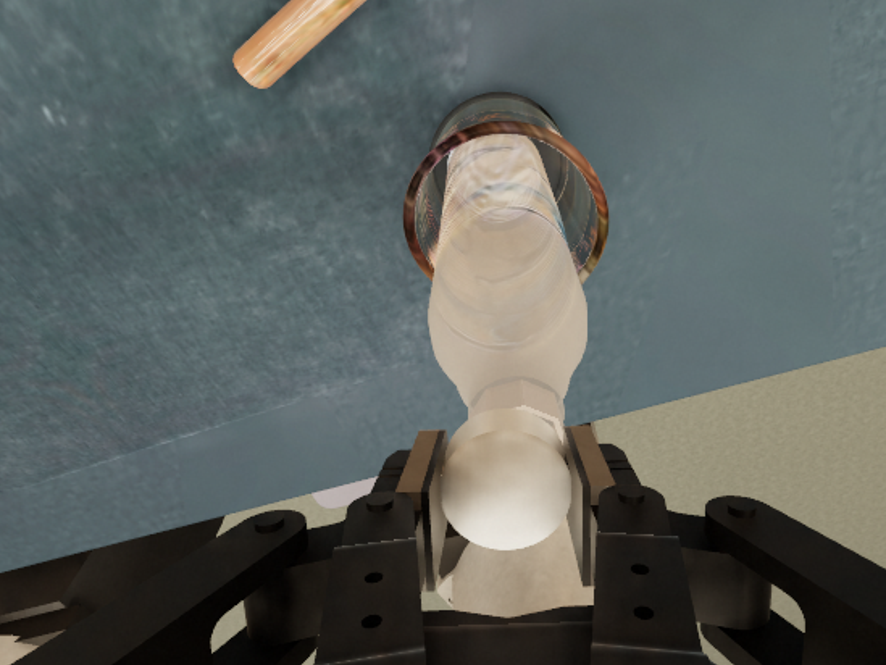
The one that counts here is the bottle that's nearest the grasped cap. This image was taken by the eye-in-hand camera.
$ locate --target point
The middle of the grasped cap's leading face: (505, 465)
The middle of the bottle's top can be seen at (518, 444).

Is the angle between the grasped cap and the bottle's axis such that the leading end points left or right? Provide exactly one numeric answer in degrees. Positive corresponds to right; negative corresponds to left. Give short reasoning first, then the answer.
Leading end at (505, 465)
10 mm back along its center line: (505, 485)
If it were straight, that would be at (507, 495)
The difference has a component of 0.6 px left
At about 4.28 px/mm, that's 0.6 / 4.28 = 0.1 mm
Its tail end leans asin(0.1 / 10) = 1° that way, so its leading end points right
Answer: 1

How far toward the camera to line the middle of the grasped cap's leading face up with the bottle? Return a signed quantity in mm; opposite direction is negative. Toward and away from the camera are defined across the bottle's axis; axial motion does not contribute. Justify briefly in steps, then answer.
Leading end at (505, 465), bottle at (518, 444)
Gap along the axis ≈ 4.4 mm
Pushed straight on, it lands at (504, 453)
Its miss has a component of 7.3 px away from the camera
Scale that way ≈ 2.97 px/mm
Offset = 7.3 / 2.97 = 2.5 mm
Answer: 2.5

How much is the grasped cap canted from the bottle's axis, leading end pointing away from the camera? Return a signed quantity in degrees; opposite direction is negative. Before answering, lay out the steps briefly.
If it were straight, the grasped cap would be seen about 44° from end-on
It's seen about 27° from end-on
Its tail end leans 44 - 27 = 17° toward the camera, so its leading end points away from the camera
Answer: 17
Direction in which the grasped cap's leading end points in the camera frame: [-0.01, -0.26, 0.97]
